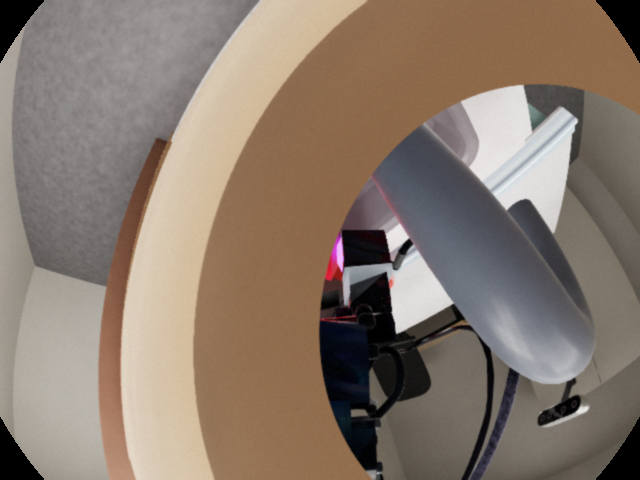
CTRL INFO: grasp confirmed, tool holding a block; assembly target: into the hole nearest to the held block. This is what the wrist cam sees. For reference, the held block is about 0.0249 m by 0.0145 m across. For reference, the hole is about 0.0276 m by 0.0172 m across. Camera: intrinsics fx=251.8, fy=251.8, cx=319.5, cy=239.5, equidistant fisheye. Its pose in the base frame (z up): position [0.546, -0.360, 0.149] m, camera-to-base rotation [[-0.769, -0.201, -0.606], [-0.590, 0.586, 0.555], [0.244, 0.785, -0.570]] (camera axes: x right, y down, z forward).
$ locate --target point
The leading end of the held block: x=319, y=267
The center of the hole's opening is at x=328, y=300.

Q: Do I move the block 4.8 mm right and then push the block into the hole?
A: No. Twist the block 38° counterclockwise, as seen from its rear end. Then make that move, and push it straight in.
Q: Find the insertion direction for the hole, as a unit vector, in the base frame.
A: [-0.65, 0.76, 0.00]
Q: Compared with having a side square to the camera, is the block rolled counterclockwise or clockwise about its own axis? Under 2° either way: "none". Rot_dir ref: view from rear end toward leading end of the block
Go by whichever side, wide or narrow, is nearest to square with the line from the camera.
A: clockwise
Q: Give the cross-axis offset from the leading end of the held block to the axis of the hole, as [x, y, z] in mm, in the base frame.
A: [-3.6, -3.1, 1.2]
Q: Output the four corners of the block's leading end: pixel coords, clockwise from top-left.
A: x=309, y=254, x=338, y=265, x=331, y=281, x=301, y=269
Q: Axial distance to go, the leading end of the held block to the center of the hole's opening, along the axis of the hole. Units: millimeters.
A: Hard to tell at this size: roughly 59 to 85 mm. A closer look would help.
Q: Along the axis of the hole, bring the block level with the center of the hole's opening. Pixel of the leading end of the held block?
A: x=323, y=300
